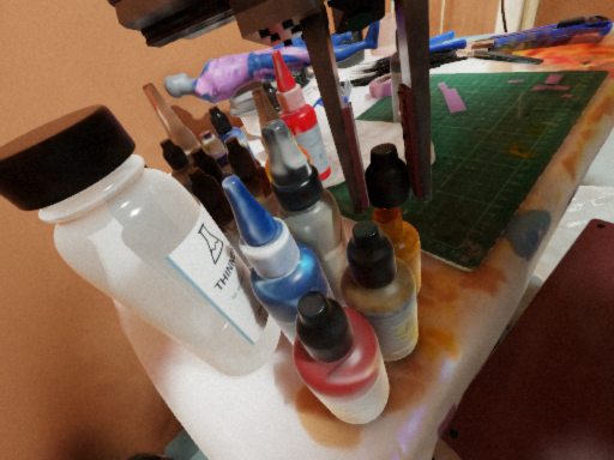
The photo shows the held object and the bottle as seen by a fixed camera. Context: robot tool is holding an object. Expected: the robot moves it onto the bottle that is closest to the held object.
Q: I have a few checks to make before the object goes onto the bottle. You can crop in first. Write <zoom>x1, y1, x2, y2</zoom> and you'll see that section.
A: <zoom>350, 130, 470, 250</zoom>
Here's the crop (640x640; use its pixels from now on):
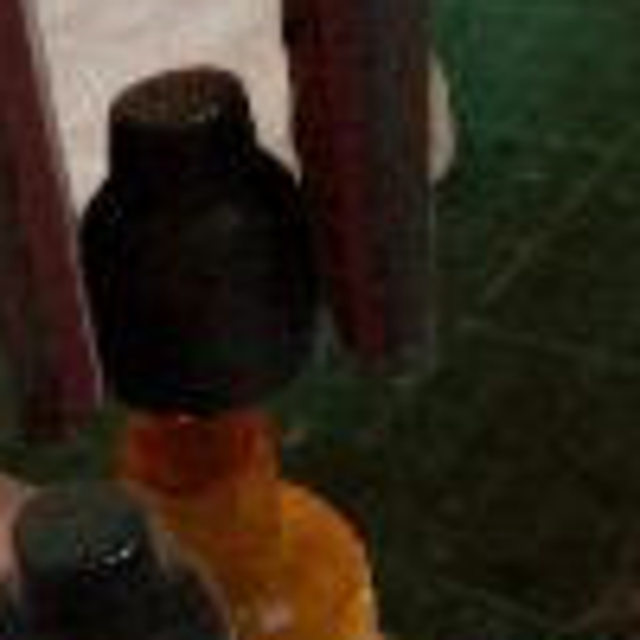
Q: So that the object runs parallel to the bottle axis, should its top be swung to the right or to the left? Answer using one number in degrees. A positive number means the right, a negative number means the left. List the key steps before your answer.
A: Bottom at (207, 355)
20 mm back along its center line: (178, 149)
If it were straight, that would be at (185, 159)
The difference has a component of 5.6 px to the left
At about 13.23 px/mm, that's 5.6 / 13.23 = 0.4 mm
Its top leans asin(0.4 / 20) = 1° that way, so its bottom points to the right
Answer: 1
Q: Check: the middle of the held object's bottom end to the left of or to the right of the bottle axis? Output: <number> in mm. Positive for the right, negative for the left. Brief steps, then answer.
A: Bottom at (207, 355), bottle at (193, 442)
Gap along the axis ≈ 11.4 mm
Pushed straight on, it lands at (217, 449)
Its miss has a component of 22.8 px to the right
Scale that way ≈ 11.15 px/mm
Offset = 22.8 / 11.15 = 2.0 mm
Answer: 2.0
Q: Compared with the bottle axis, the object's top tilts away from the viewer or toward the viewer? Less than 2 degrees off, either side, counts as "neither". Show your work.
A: If it were straight, the object would be seen about 51° from end-on
It's seen about 56° from end-on
Its top leans 56 - 51 = 5° away from the viewer, so its bottom points toward the viewer
Answer: away
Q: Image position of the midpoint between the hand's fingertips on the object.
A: (208, 348)
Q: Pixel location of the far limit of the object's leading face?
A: (199, 297)
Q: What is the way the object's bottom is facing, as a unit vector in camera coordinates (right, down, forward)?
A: [0.29, 0.75, 0.59]
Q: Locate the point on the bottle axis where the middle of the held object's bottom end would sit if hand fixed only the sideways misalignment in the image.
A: (182, 349)
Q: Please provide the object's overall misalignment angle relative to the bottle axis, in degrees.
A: 6
